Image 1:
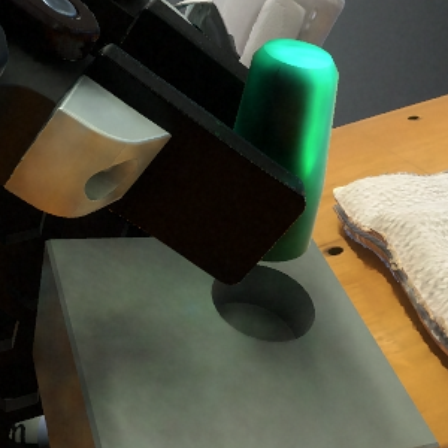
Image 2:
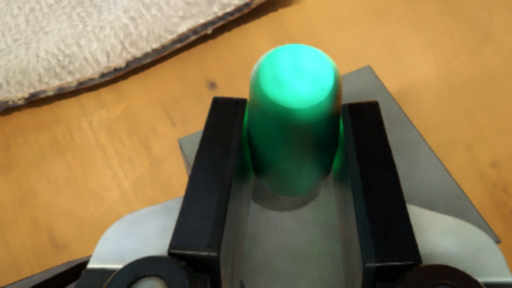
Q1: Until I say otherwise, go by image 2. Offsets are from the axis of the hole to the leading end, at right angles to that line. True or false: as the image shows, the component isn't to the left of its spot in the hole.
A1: True
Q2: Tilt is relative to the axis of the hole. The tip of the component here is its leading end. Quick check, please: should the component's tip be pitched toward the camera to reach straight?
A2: Yes
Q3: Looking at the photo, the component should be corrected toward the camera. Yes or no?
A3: No
